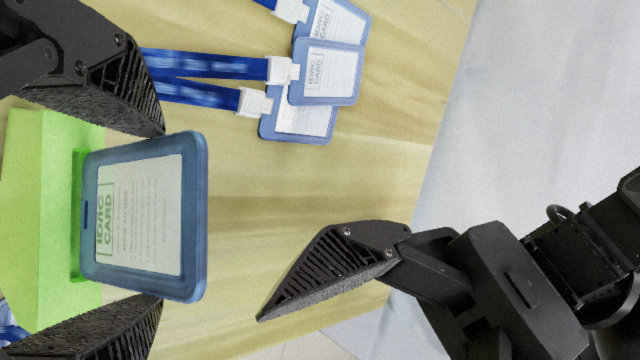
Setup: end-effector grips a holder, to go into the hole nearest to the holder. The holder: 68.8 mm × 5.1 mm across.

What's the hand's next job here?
It's lined up and straight, so guide it straight in.
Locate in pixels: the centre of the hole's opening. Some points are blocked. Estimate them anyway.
(81, 214)
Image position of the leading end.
(84, 214)
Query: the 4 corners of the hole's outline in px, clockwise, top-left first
(72, 147), (92, 149), (90, 280), (69, 283)
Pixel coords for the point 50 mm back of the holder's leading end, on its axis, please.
(128, 215)
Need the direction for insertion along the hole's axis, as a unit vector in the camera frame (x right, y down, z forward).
[-0.76, 0.05, 0.65]
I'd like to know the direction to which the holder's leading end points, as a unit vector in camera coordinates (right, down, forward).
[-0.77, 0.05, 0.63]
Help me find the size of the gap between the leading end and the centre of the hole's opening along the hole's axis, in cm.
0.30 cm
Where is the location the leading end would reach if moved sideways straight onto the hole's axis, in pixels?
(83, 214)
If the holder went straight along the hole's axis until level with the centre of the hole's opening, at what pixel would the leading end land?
(82, 214)
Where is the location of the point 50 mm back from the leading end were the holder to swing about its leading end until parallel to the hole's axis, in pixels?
(125, 215)
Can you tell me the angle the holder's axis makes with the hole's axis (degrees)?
1.6°
